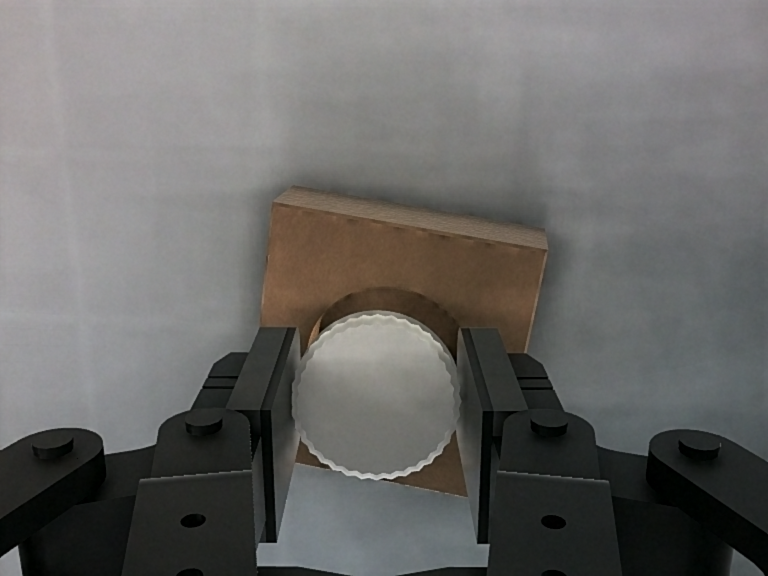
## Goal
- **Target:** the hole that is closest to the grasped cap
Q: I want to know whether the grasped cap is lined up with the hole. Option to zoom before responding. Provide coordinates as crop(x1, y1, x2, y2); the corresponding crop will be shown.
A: crop(260, 210, 580, 530)
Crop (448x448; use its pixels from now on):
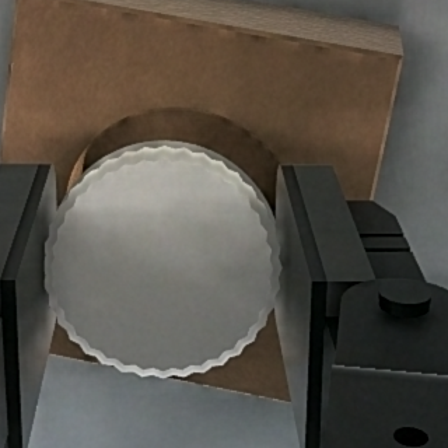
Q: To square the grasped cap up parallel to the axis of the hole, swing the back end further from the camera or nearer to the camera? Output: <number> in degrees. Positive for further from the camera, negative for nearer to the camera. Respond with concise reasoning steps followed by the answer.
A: If it were straight, the grasped cap would be seen about 26° from end-on
It's seen about 6° from end-on
Its back end leans 26 - 6 = 20° nearer to the camera, so its leading end points further from the camera
So: 20
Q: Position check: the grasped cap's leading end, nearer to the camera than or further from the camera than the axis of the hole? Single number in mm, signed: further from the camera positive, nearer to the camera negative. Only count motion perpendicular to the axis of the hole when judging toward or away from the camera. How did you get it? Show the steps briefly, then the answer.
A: Leading end at x=165, y=255, hole at x=181, y=219
Gap along the axis ≈ 12.2 mm
Pushed straight in, it lands at x=177, y=220
Its miss has a component of 2.4 px further from the camera
Scale that way ≈ 6.29 px/mm
Offset = 2.4 / 6.29 = 0.4 mm
So: 0.4
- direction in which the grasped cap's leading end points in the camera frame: [0.01, 0.02, 1.00]
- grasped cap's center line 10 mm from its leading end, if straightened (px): x=154, y=287
